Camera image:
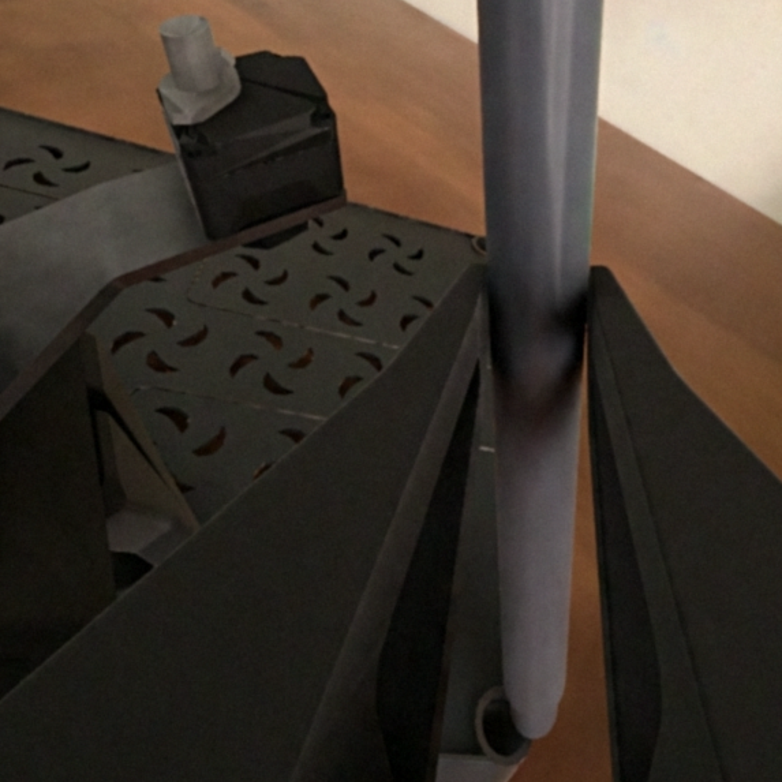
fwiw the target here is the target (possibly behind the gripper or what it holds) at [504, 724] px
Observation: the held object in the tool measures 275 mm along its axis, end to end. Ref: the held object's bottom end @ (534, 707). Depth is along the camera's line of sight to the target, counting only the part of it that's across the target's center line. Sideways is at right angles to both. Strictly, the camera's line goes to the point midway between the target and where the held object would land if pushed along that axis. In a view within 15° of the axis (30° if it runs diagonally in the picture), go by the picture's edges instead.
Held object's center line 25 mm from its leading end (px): (534, 663)
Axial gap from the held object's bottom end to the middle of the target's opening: 5.3 mm
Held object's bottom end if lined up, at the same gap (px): (511, 713)
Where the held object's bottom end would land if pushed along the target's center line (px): (526, 717)

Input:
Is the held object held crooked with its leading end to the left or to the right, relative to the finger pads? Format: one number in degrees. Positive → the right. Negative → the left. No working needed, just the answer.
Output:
0

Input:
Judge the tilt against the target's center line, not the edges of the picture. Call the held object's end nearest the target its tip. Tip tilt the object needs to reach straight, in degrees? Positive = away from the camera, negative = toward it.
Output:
-18°

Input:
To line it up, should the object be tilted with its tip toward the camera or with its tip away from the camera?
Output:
Tilt it 18° with its tip toward the camera.

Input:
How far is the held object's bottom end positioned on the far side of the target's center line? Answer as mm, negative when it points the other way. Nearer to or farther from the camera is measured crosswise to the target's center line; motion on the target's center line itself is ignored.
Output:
5.9

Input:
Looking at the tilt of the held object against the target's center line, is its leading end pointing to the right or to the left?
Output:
Right

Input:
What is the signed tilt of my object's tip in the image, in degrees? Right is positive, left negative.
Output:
13°
